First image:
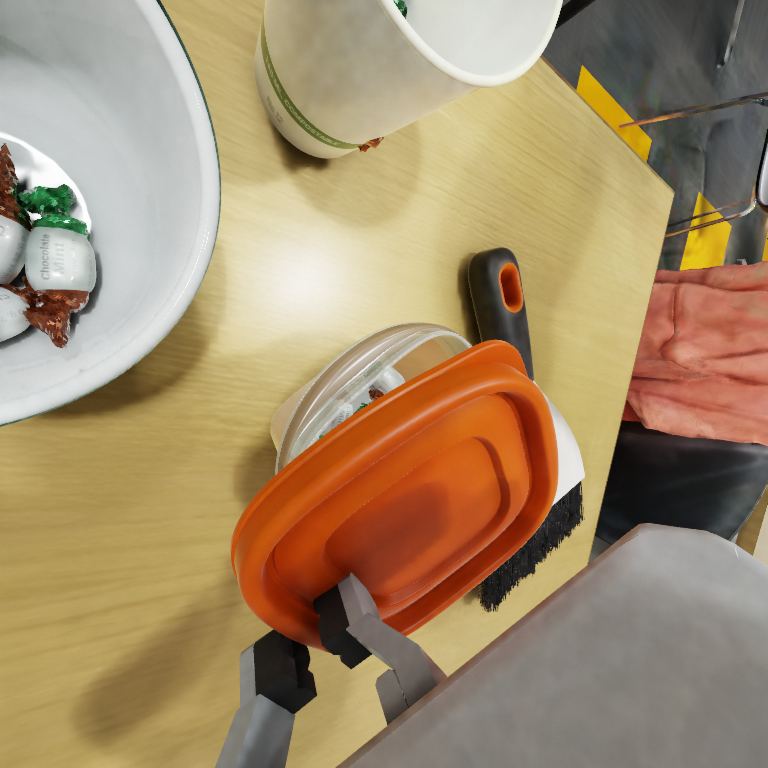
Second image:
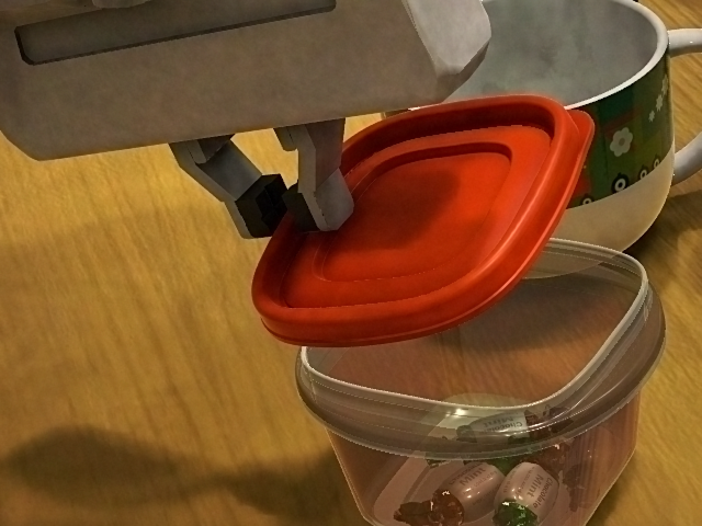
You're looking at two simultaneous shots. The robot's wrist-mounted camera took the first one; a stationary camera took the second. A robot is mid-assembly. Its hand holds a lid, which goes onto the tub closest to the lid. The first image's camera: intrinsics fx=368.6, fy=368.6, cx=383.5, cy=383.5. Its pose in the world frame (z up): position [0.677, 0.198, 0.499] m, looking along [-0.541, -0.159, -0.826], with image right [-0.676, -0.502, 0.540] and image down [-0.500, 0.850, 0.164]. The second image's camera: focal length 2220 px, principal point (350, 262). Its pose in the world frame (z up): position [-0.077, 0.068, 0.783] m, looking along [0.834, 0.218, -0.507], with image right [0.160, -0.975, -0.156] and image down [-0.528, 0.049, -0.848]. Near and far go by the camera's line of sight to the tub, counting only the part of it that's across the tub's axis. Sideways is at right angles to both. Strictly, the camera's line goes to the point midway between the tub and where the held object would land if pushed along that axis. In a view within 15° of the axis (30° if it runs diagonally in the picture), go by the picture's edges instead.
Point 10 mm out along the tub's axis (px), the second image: (470, 288)
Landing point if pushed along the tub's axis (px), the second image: (438, 285)
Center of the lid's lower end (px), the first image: (419, 507)
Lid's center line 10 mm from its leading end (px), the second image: (415, 203)
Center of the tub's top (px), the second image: (474, 312)
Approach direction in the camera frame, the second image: [0.16, 0.85, 0.51]

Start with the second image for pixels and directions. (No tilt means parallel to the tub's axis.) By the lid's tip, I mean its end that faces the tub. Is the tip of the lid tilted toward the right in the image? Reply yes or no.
yes

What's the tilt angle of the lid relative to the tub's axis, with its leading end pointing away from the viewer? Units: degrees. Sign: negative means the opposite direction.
3.5
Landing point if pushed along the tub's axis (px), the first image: (383, 481)
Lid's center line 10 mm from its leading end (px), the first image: (434, 528)
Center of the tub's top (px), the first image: (427, 466)

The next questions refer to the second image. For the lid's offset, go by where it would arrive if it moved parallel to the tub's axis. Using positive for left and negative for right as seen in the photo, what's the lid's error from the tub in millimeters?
+10.8 mm

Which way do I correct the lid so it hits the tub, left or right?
right
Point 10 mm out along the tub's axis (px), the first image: (442, 475)
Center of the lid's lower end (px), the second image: (428, 224)
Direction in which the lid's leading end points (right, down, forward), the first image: [-0.44, -0.48, 0.76]

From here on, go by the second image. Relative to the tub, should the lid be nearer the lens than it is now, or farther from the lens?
Nearer

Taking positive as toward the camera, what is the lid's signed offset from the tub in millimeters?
-21.5 mm

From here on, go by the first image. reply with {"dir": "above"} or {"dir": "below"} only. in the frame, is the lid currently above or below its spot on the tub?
{"dir": "below"}
